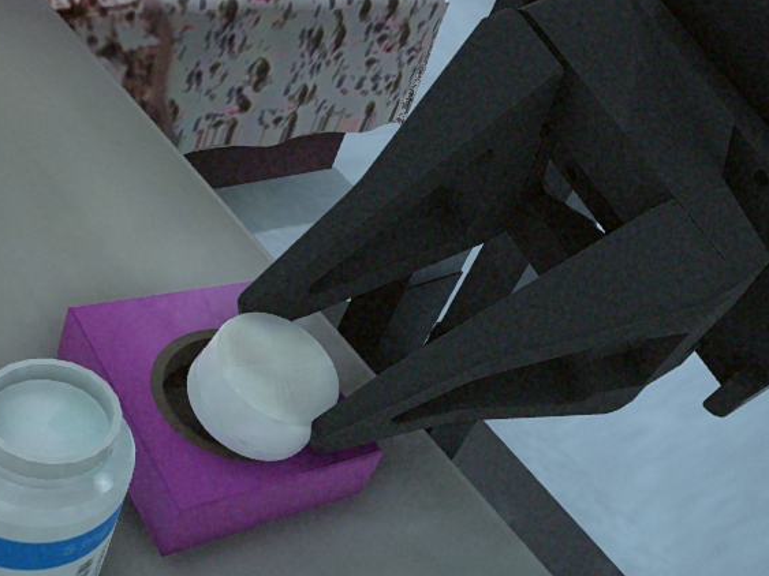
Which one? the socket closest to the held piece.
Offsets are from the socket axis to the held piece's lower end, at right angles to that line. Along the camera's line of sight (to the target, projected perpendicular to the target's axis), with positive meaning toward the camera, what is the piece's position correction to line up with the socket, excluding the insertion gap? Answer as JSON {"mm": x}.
{"mm": -4.0}
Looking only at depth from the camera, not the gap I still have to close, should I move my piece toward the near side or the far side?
Toward the far side.
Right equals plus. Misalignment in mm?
3.1 mm
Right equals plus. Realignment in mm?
-3.1 mm
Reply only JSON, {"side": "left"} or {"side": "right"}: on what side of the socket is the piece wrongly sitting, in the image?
{"side": "right"}
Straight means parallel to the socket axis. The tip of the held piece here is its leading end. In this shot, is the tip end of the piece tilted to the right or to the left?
It's tilted to the left.
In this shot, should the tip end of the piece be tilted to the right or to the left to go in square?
It should be tilted to the right.
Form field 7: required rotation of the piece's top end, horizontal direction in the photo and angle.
Left, 11.9°
